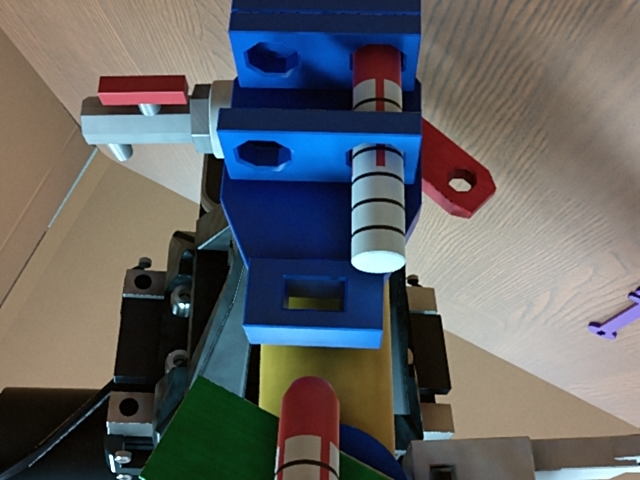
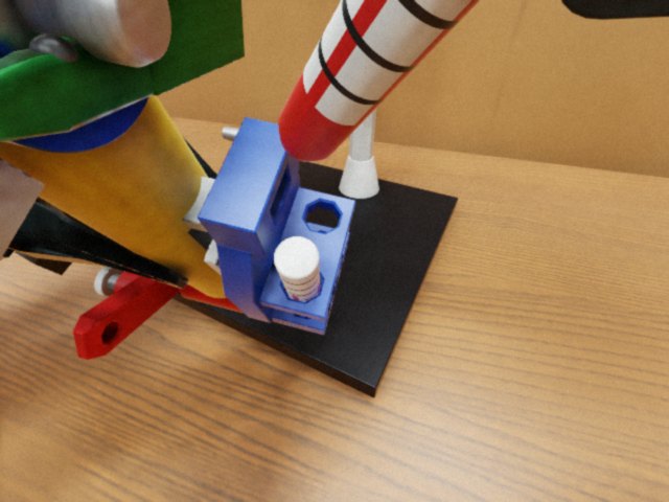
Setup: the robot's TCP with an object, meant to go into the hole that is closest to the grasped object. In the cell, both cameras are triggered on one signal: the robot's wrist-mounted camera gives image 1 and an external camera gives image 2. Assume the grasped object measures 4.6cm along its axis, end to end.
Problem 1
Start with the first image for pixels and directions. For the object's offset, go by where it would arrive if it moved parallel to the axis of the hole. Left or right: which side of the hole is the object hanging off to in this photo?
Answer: right
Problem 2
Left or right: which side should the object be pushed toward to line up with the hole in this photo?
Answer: left
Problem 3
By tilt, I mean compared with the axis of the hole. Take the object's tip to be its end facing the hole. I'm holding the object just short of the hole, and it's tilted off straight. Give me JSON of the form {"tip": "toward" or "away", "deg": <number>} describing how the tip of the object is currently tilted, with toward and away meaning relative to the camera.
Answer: {"tip": "away", "deg": 27}
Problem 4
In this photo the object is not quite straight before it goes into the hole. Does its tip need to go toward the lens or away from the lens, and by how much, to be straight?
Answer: Toward the lens, 27°
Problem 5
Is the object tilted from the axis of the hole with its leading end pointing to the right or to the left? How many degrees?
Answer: Right, 1°
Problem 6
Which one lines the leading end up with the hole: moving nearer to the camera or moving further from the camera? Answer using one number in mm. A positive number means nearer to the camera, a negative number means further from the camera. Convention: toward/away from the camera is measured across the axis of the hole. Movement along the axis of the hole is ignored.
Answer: -0.6
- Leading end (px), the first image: (310, 389)
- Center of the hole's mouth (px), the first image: (264, 155)
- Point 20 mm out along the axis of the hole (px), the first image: (256, 258)
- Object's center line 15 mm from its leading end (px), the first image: (306, 471)
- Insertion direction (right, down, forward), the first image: [0.03, -0.92, 0.40]
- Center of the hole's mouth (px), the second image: (322, 216)
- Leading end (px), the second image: (301, 141)
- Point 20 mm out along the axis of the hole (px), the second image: (321, 173)
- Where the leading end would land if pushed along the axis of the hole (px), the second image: (311, 247)
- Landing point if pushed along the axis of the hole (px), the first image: (319, 157)
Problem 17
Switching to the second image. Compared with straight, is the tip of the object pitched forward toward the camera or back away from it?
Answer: The tip is pitched back away from the camera.
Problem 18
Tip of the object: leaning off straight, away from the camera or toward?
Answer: Away
